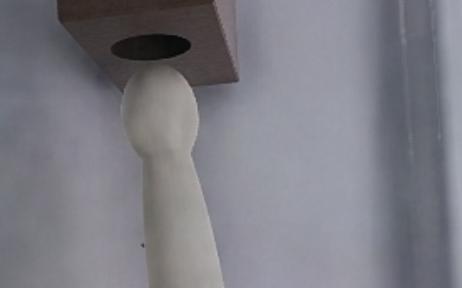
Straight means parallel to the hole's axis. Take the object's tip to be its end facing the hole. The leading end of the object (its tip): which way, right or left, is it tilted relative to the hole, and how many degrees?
Left, 5.7°
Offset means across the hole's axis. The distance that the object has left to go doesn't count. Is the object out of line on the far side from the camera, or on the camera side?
On the camera side, 2 mm.
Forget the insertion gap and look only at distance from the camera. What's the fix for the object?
Move it away from the camera.
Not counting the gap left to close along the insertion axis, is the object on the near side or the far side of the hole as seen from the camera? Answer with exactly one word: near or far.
near
